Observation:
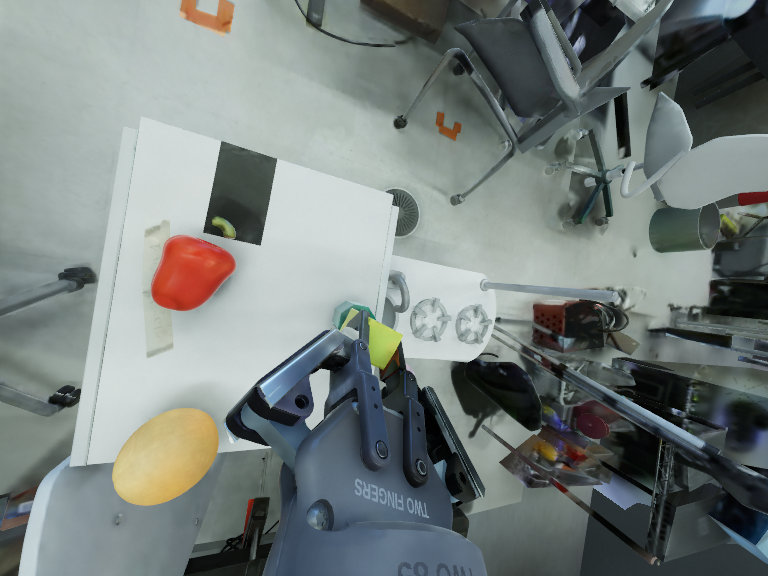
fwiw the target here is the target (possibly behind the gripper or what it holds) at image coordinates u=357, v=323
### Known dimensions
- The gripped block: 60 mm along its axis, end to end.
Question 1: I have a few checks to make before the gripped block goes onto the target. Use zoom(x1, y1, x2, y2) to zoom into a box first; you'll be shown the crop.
zoom(300, 280, 400, 380)
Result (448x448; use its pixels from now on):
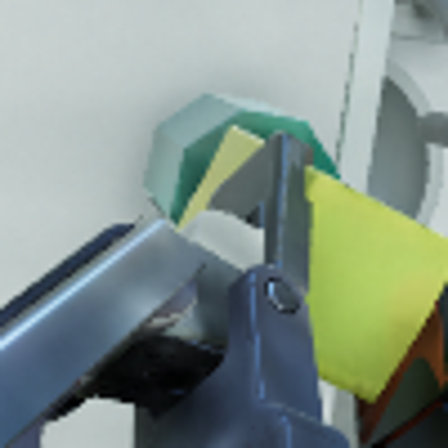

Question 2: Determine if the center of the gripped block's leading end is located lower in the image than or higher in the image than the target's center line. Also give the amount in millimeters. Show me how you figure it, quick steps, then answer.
Leading end at [257, 217], target at [258, 196]
Gap along the axis ≈ 9.3 mm
Pushed straight on, it lands at [246, 208]
Its miss has a component of 11.7 px down in the image
Scale that way ≈ 4.44 px/mm
Offset = 11.7 / 4.44 = 2.6 mm
Answer: lower, 2.6 mm

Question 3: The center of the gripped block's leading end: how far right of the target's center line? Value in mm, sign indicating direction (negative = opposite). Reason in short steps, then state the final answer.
Leading end at [257, 217], target at [258, 196]
Gap along the axis ≈ 9.3 mm
Pushed straight on, it lands at [246, 208]
Its miss has a component of 11.8 px left
Scale that way ≈ 4.38 px/mm
Offset = 11.8 / 4.38 = 2.7 mm
Answer: -2.7

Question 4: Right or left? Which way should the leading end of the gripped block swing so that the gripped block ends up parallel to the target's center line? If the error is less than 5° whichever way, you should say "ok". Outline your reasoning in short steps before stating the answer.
Leading end at [257, 217]
50 mm back along its center line: [333, 277]
If it were straight, that would be at [332, 278]
The difference has a component of 1.1 px right
At about 5.56 px/mm, that's 1.1 / 5.56 = 0.2 mm
Its back end leans asin(0.2 / 50) = 0° that way
Answer: ok

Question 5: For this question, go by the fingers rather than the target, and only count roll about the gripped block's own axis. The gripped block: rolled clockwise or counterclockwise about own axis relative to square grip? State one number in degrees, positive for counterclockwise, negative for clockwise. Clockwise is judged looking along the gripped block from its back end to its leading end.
+6
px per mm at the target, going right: 4.4
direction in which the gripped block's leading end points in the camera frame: [-0.36, -0.05, 0.93]
